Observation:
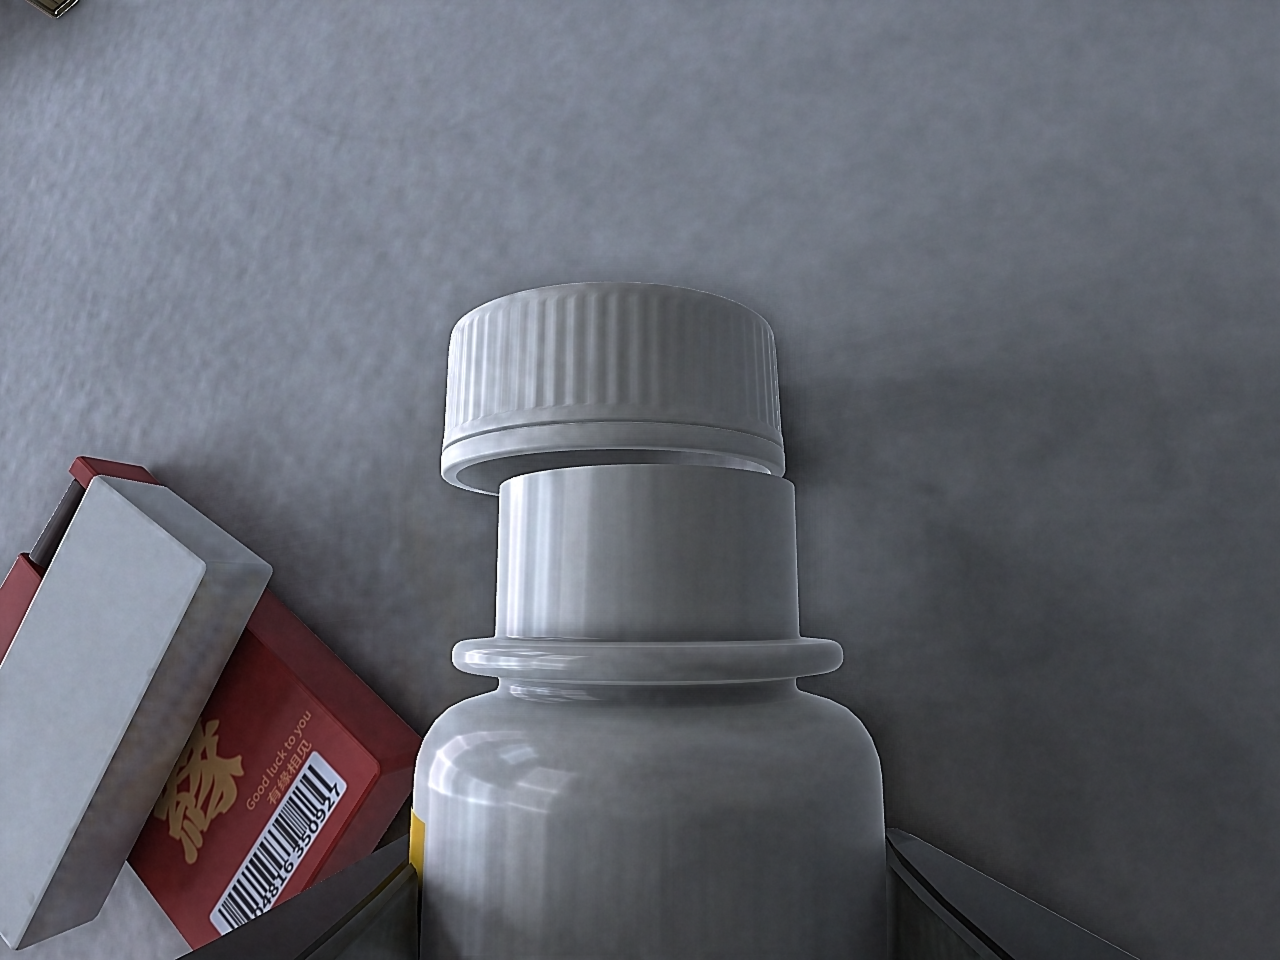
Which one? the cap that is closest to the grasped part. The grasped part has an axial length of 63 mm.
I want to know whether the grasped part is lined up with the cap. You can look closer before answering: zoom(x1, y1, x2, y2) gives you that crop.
zoom(260, 150, 1050, 940)
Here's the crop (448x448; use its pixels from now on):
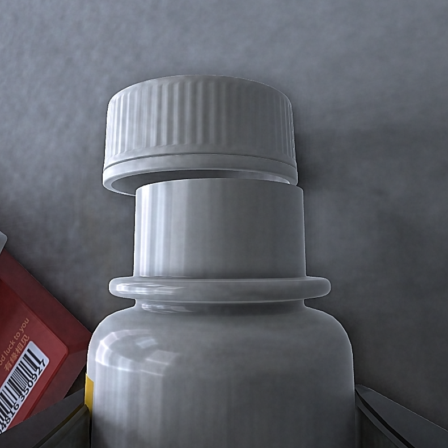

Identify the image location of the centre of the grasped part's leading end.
[219, 193]

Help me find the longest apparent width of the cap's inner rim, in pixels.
178 px

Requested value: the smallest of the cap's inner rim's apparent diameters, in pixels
30 px

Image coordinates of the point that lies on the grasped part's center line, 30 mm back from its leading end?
[219, 405]

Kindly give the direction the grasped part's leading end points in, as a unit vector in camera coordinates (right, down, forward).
[0.00, -0.99, 0.17]

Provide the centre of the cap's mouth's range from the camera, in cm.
7.6 cm

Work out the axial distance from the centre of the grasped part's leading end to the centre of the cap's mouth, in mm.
2.4 mm

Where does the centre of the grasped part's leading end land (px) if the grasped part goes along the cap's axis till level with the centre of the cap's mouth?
[219, 177]

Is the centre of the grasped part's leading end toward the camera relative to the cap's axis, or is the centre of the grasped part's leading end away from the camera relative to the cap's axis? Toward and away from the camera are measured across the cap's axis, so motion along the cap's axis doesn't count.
Toward

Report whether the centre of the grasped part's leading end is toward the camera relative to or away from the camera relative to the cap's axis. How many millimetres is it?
Toward, 8.4 mm

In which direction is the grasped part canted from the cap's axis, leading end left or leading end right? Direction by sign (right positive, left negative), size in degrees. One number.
1

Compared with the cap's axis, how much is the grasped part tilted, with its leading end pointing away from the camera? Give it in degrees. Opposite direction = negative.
0
